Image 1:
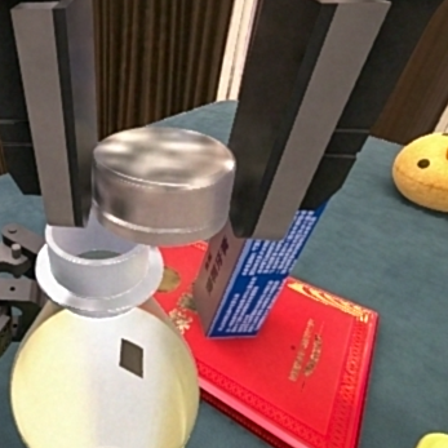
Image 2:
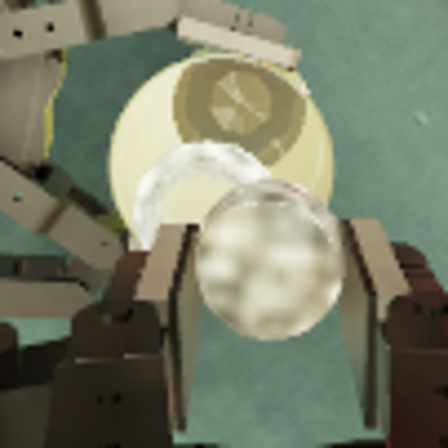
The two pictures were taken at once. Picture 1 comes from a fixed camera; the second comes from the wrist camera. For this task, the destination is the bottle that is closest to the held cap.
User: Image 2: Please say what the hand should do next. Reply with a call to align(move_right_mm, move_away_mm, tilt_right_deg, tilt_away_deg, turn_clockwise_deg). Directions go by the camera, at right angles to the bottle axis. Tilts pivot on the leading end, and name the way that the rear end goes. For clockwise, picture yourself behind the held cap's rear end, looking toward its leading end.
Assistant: align(-13.4, -0.3, 0, 2, 0)

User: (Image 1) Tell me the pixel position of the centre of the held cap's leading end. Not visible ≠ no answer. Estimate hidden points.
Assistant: (157, 204)

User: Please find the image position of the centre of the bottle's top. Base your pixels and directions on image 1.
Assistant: (97, 226)

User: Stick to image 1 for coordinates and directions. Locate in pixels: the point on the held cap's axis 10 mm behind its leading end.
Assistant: (161, 161)

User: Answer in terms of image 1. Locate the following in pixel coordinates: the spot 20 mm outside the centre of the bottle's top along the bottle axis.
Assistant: (95, 149)

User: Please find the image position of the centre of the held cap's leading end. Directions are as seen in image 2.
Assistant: (269, 250)

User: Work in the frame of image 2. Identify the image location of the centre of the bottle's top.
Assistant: (203, 229)

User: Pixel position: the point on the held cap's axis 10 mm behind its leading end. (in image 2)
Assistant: (269, 265)

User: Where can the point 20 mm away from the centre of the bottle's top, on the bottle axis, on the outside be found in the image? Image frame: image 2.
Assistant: (196, 259)

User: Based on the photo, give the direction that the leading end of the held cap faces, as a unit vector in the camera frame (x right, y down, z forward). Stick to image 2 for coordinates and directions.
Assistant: [0.02, -0.19, 0.98]

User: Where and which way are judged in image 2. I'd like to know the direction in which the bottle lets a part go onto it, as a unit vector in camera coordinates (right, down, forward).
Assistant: [0.02, -0.22, 0.98]

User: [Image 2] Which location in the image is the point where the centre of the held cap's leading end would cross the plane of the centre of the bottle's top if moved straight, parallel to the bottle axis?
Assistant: (268, 237)

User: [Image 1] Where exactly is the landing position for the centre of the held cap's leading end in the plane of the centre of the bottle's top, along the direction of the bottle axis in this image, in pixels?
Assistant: (154, 236)

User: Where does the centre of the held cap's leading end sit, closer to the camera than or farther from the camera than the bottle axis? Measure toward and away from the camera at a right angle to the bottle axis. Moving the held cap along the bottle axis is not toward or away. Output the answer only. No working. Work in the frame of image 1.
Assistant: Closer

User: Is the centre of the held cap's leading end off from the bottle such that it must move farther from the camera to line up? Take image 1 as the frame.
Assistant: Yes
